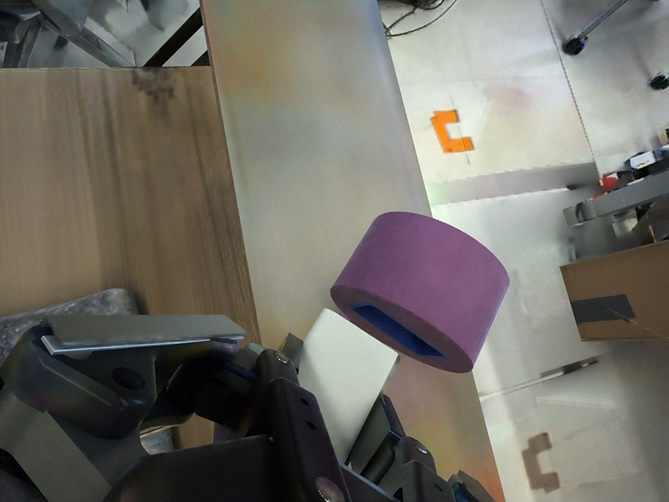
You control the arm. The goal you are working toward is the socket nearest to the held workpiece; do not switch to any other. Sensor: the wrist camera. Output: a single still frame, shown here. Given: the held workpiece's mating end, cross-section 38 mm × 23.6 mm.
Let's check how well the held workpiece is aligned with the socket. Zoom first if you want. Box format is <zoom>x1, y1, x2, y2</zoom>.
<zoom>290, 190, 510, 410</zoom>
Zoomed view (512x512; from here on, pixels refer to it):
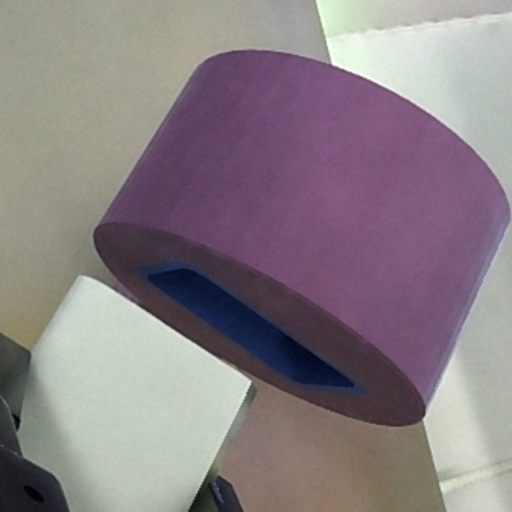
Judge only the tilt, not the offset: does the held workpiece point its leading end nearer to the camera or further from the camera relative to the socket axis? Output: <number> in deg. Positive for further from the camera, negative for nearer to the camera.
3
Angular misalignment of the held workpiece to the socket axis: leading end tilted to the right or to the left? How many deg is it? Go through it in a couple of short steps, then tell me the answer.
Leading end at (159, 337)
30 mm back along its center line: (76, 486)
If it were straight, that would be at (75, 485)
The difference has a component of 1.6 px to the right
At about 5.83 px/mm, that's 1.6 / 5.83 = 0.3 mm
Its tail end leans asin(0.3 / 30) = 1° that way, so its leading end points to the left
Answer: Left, 1°
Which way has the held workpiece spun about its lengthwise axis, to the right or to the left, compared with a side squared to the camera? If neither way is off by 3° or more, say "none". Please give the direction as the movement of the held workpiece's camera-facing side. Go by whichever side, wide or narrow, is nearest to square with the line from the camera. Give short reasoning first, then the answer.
Across its leading end, its midline runs from (73, 283) to (247, 392)
Square to the camera, that would run from (72, 285) to (249, 391)
So it's rolled about 5° to the right
Answer: Right
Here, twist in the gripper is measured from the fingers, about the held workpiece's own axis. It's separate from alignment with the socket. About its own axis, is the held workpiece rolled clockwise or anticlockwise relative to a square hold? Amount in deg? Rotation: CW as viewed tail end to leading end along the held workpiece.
Anticlockwise, 8°
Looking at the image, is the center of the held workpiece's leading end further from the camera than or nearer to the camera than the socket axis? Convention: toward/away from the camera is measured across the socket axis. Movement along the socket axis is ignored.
Nearer
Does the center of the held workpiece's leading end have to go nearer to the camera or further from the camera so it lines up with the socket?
Further
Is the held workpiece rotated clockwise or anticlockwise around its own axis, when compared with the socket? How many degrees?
Anticlockwise, 12°
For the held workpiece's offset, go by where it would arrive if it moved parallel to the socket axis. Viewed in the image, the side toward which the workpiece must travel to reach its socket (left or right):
Right
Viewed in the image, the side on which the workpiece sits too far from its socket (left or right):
Left
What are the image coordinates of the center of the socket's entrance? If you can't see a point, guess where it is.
(246, 329)
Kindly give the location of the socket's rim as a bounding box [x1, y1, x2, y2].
[141, 265, 364, 388]
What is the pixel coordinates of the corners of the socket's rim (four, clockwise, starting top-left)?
(141, 276), (189, 265), (364, 388), (295, 383)
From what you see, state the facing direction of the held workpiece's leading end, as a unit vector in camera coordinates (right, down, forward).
[0.50, -0.78, 0.38]
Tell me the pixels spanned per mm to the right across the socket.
5.1
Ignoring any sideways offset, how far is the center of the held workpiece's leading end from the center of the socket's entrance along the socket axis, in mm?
13.1 mm
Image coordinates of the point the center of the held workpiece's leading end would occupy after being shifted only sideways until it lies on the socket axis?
(215, 387)
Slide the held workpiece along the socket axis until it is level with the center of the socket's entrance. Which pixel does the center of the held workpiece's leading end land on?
(193, 277)
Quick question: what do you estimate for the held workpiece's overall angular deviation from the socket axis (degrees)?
3°
